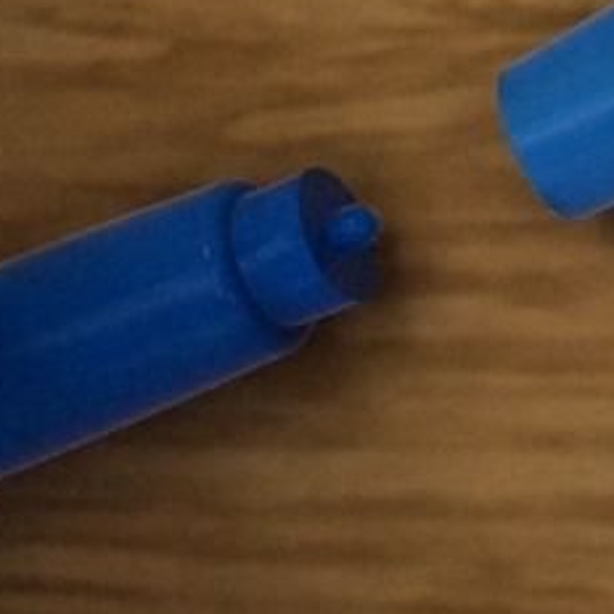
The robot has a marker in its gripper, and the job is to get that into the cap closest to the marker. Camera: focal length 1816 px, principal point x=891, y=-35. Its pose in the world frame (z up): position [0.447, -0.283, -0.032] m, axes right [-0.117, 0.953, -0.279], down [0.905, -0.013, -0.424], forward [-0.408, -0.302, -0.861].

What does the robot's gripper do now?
Swing the marker's tail end 3° toward the bottom of the picture, pivoting on its leading end. Then push it straight in.

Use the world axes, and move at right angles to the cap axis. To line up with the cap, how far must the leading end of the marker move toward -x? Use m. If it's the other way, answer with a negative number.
-0.0002

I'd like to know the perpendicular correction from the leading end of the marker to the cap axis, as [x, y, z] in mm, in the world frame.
[0.2, 0.1, -0.2]

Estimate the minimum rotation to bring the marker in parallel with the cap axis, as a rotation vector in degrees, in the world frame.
[0, 0, 4]
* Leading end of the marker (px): x=376, y=218
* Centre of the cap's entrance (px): x=537, y=145
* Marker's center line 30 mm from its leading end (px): x=73, y=340
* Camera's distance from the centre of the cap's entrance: 15.9 cm
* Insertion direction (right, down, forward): [0.90, -0.43, -0.08]
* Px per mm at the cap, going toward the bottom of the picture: 11.7
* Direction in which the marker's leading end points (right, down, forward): [0.92, -0.37, -0.11]
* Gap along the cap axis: 0.0155 m
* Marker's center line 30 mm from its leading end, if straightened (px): x=75, y=361
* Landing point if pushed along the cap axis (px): x=535, y=142
